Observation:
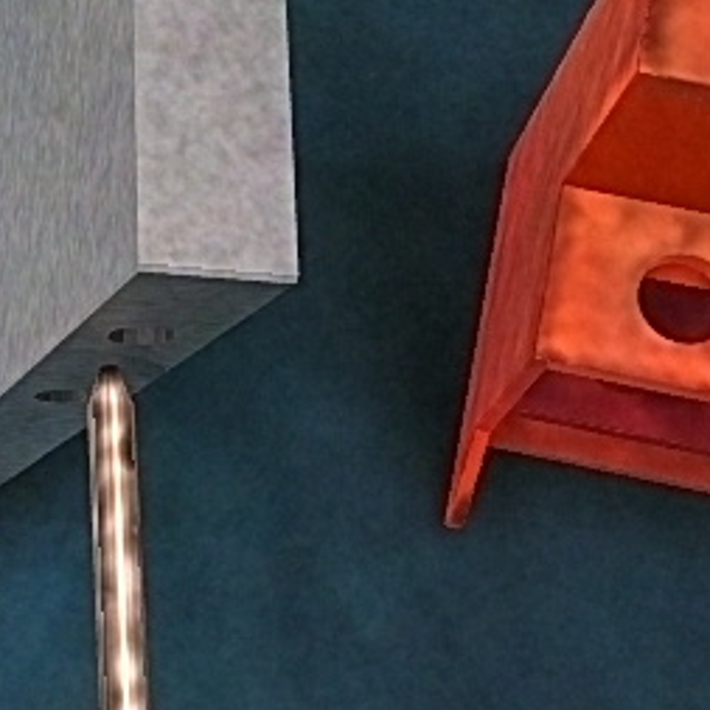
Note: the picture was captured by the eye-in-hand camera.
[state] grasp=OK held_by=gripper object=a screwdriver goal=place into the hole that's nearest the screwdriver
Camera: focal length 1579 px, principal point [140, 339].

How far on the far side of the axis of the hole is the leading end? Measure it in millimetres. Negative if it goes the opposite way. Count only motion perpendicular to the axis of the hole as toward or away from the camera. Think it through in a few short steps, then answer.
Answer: Leading end at [108, 368], hole at [142, 335]
Gap along the axis ≈ 1.7 mm
Pushed straight in, it lands at [108, 352]
Its miss has a component of 15.6 px farther from the camera
Scale that way ≈ 2.57 px/mm
Offset = 15.6 / 2.57 = 6.1 mm
=> 6.1
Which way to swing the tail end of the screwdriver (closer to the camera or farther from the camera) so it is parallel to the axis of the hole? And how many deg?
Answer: Farther, 5°
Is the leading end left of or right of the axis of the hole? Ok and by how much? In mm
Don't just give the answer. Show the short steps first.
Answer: Leading end at [108, 368], hole at [142, 335]
Gap along the axis ≈ 1.7 mm
Pushed straight in, it lands at [108, 352]
Its miss has a component of 33.8 px left
Scale that way ≈ 10.28 px/mm
Offset = 33.8 / 10.28 = 3.3 mm
=> Left, 3.3 mm
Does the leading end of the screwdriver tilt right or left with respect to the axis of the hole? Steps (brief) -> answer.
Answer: Leading end at [108, 368]
30 mm back along its center line: [123, 675]
If it were straight, that would be at [113, 678]
The difference has a component of 10.1 px right
At about 10.72 px/mm, that's 10.1 / 10.72 = 0.9 mm
Its tail end leans asin(0.9 / 30) = 2° that way, so its leading end points left
=> Left
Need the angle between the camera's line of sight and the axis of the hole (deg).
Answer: 75°
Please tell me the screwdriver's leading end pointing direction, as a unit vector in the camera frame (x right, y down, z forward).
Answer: [-0.05, -0.94, 0.34]
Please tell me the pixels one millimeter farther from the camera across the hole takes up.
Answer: 2.7
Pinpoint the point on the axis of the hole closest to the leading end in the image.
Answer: [142, 353]
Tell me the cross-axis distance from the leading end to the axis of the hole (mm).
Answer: 6.9 mm
